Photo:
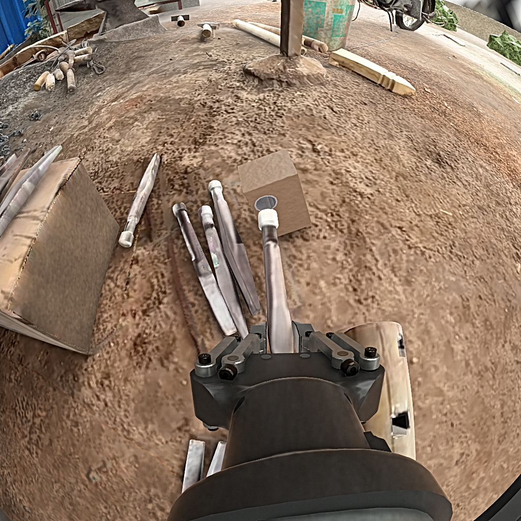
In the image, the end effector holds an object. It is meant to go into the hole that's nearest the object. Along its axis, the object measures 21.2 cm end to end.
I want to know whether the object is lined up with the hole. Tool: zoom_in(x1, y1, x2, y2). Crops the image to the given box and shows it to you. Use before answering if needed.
zoom_in(220, 170, 320, 270)
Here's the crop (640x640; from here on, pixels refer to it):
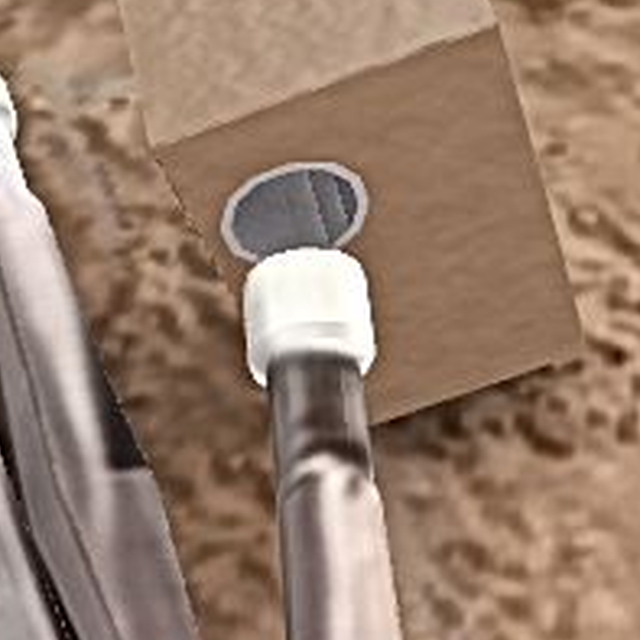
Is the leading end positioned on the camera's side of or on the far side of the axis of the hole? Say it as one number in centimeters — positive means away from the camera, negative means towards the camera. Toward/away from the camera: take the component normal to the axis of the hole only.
-0.63
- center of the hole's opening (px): (295, 215)
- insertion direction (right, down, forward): [-0.19, -0.83, 0.52]
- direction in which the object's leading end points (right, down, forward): [-0.07, -0.88, 0.48]
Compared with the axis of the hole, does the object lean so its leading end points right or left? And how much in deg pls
right, 7.5 degrees
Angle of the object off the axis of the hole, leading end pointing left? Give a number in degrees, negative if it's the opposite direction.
-7.5
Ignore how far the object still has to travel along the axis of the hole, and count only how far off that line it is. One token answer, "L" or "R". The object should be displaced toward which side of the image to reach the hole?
R
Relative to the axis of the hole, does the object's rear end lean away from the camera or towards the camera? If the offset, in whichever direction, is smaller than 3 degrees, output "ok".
ok
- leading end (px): (303, 278)
